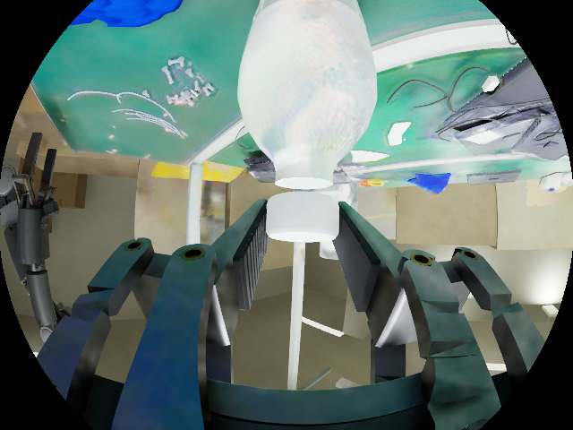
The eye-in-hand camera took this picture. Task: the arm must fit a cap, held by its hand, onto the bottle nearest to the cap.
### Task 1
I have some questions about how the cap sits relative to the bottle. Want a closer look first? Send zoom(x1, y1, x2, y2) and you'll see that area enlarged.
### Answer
zoom(230, 150, 350, 270)
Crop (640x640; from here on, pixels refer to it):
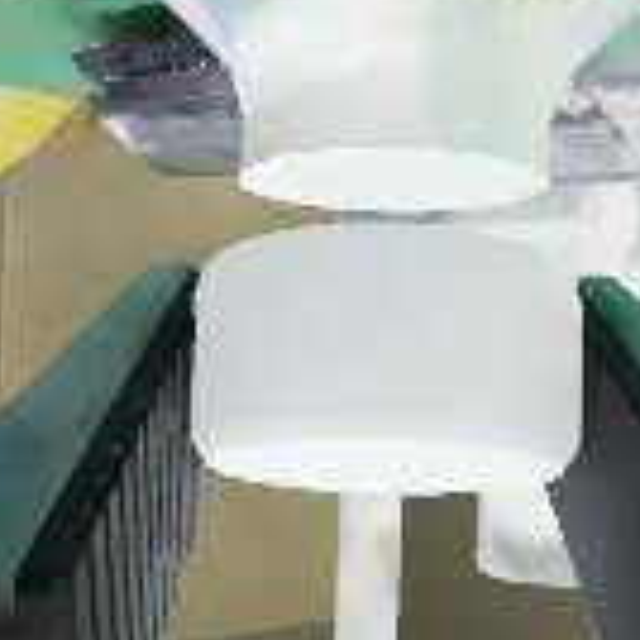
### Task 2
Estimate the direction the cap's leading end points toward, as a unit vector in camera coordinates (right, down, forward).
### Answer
[0.04, -0.97, 0.25]
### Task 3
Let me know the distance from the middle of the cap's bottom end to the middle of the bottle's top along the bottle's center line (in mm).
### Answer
10.8 mm
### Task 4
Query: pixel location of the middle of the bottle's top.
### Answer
(393, 183)
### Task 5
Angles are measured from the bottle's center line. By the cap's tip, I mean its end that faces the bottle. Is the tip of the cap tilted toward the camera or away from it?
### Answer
away
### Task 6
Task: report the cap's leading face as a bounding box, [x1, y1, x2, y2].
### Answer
[197, 220, 577, 340]
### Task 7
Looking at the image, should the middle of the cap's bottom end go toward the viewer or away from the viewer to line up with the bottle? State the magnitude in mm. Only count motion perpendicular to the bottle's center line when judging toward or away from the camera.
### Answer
Hard to tell from this view: probably between 2.0 mm toward and 9.0 mm away. A closer look or another angle would help.
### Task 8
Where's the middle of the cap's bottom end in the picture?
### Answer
(388, 290)
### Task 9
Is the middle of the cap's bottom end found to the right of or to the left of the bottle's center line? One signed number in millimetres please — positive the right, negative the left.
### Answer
-0.3
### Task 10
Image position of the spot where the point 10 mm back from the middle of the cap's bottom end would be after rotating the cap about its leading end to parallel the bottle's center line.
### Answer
(386, 397)
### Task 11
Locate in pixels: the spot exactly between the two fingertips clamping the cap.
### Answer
(381, 367)
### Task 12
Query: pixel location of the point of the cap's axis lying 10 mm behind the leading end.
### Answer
(386, 395)
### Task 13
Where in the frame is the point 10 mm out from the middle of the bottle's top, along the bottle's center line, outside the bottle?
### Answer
(391, 285)
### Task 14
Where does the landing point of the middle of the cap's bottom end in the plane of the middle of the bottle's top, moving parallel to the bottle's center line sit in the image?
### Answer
(390, 178)
